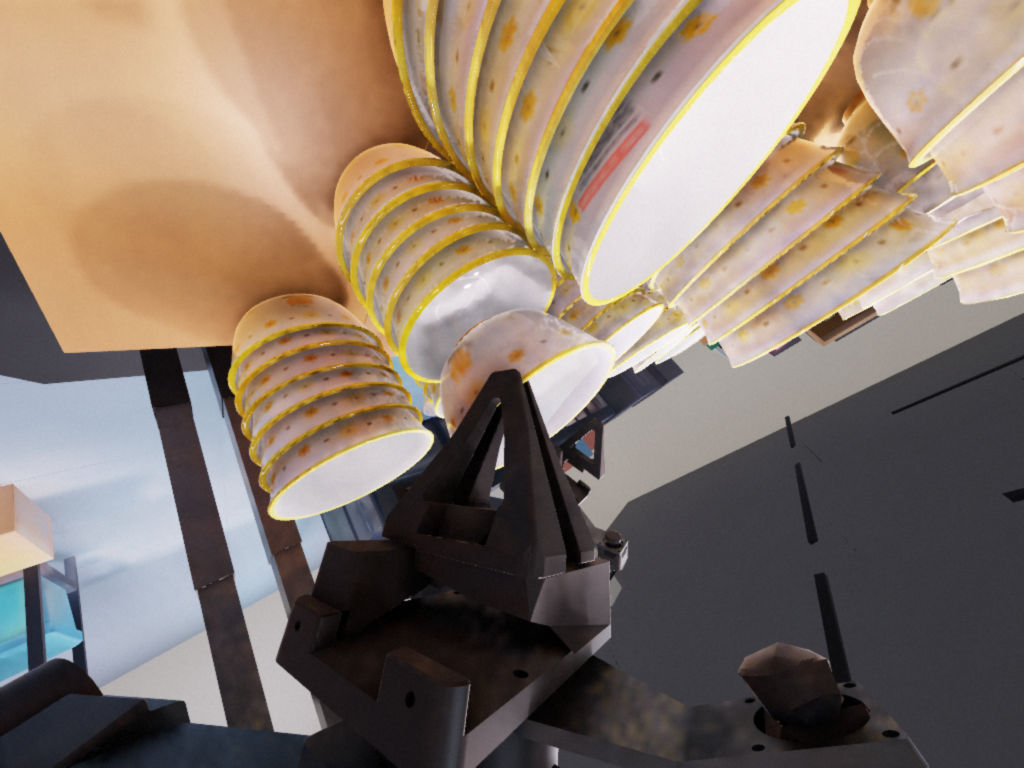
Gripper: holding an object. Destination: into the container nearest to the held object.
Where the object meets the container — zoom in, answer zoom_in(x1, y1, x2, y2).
zoom_in(290, 200, 570, 480)
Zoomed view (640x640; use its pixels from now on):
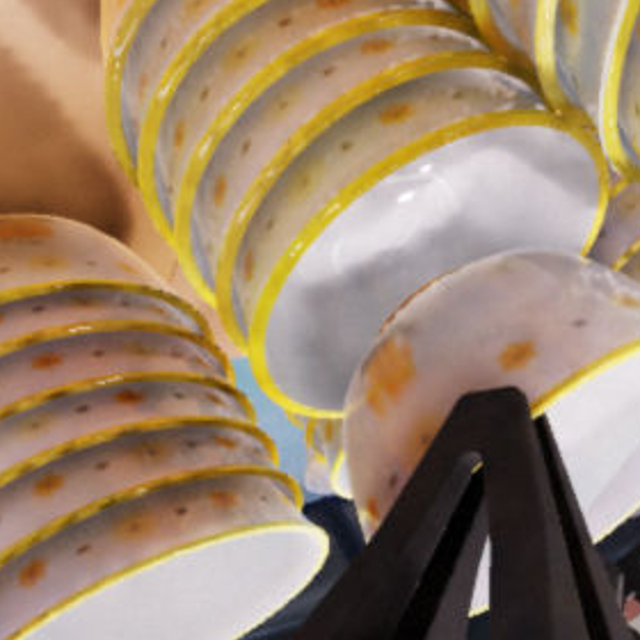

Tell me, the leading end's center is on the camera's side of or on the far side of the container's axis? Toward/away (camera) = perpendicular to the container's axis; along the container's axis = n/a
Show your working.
Leading end at [451, 339], container at [446, 290]
Gap along the axis ≈ 6.4 mm
Pushed straight in, it lands at [440, 324]
Its miss has a component of 23.6 px away from the camera
Scale that way ≈ 1.55 px/mm
Offset = 23.6 / 1.55 = 15.2 mm
So: Far side

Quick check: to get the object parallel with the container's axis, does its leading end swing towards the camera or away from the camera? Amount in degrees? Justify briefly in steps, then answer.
If it were straight, the object would be seen about 64° from end-on
It's seen about 56° from end-on
Its back end leans 64 - 56 = 8° towards the camera, so its leading end points away from the camera
So: Towards, 8 degrees

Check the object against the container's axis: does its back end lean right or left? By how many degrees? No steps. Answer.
Right, 4 degrees

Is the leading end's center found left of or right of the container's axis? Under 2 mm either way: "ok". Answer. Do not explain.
Left
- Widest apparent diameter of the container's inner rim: 389 px
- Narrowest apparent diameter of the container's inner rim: 200 px
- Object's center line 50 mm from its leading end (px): [542, 453]
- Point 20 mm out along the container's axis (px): [482, 340]
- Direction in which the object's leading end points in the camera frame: [-0.56, -0.71, 0.43]
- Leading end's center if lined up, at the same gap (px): [458, 306]
